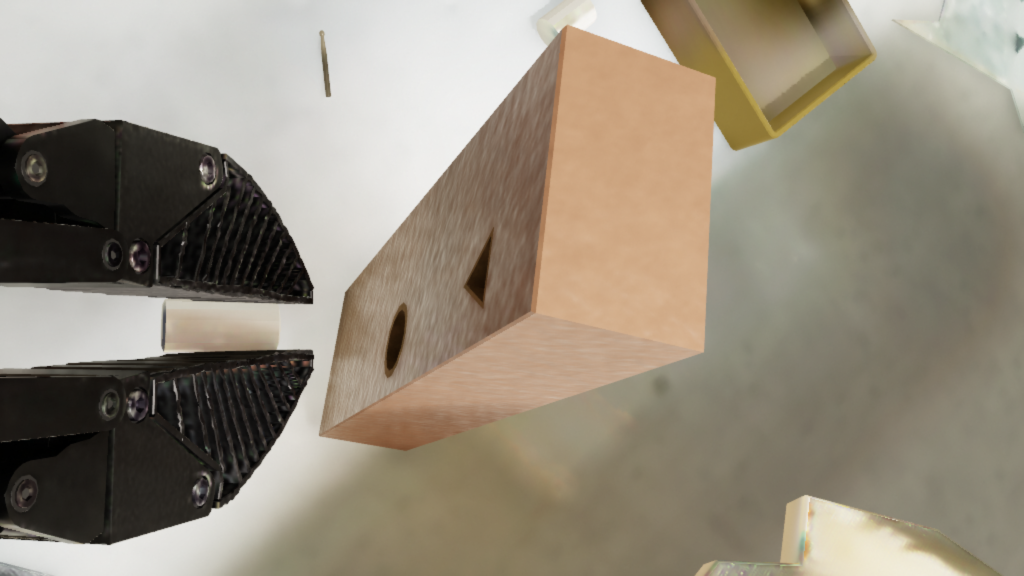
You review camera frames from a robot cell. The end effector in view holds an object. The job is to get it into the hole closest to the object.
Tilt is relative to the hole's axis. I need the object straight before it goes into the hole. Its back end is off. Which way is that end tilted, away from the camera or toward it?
Toward the camera.
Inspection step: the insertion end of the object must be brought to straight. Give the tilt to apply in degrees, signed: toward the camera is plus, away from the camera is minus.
5°
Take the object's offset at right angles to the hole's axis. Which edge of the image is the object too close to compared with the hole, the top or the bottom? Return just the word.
bottom
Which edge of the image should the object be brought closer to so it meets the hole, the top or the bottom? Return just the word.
top
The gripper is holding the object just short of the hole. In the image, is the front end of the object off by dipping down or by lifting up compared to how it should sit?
up
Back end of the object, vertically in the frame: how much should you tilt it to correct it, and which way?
11°, up
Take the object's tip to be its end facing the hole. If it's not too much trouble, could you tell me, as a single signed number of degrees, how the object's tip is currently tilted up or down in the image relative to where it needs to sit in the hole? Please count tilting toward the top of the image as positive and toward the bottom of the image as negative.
+11°
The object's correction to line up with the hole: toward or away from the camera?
Toward
